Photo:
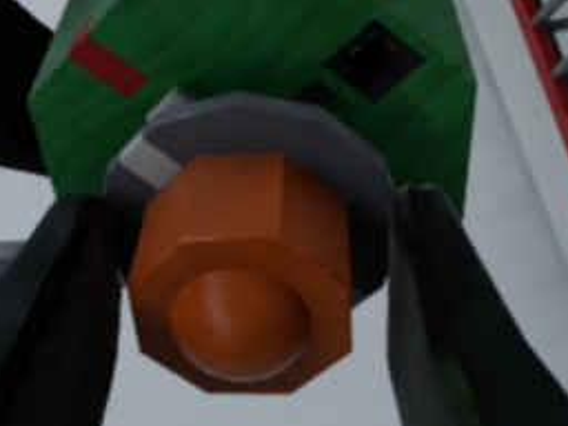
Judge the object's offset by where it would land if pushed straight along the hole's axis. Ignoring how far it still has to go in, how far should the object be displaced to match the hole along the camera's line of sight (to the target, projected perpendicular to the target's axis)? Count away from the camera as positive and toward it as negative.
+3.3 mm

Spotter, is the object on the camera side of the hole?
Yes

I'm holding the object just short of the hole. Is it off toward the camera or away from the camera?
It's off toward the camera.

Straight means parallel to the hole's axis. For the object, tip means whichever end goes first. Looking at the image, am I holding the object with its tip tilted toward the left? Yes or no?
No

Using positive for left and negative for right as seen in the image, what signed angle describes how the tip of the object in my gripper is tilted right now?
-2°

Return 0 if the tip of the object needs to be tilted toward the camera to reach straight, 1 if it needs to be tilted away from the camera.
0
